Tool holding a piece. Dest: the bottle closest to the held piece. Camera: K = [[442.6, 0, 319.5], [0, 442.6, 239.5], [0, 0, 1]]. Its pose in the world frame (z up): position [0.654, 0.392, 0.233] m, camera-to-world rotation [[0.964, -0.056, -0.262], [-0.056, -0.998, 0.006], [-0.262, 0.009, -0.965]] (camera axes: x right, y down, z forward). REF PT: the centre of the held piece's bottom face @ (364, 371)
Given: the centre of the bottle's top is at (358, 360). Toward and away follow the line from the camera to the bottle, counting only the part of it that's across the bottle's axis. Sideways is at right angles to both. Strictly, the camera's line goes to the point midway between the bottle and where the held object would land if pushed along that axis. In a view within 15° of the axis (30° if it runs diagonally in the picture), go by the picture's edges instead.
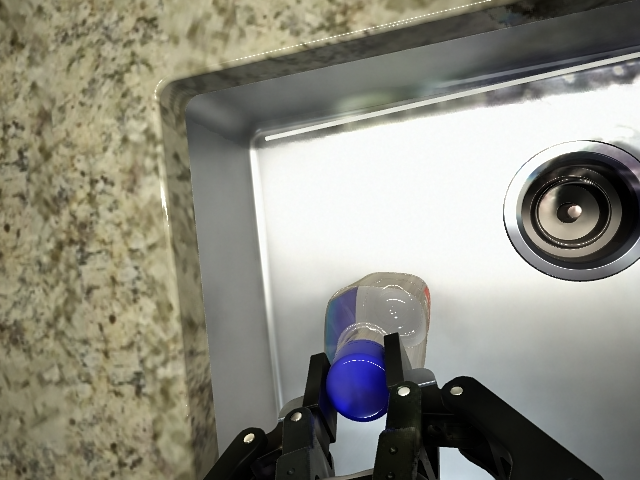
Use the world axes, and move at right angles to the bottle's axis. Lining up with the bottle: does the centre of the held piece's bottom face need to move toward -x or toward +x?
-x
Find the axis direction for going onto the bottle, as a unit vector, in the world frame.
[0.00, 0.00, -1.00]
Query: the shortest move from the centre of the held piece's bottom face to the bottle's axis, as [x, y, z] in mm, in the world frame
[-5.7, 0.5, 0.0]
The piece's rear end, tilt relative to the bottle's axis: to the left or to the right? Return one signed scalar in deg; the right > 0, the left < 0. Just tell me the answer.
6.0
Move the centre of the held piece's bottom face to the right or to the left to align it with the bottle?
left
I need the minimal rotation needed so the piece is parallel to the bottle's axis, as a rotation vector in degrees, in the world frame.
[-4, -4, 0]
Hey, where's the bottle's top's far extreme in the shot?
(346, 381)
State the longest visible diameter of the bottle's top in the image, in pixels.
50 px
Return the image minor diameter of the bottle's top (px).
46 px
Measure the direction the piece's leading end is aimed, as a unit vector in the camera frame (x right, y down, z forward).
[0.18, -0.08, 0.98]
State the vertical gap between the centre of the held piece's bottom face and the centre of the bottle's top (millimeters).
16.2 mm
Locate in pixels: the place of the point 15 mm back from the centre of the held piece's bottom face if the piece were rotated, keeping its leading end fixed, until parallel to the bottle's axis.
(358, 381)
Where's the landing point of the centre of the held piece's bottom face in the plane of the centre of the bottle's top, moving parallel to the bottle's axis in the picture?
(369, 361)
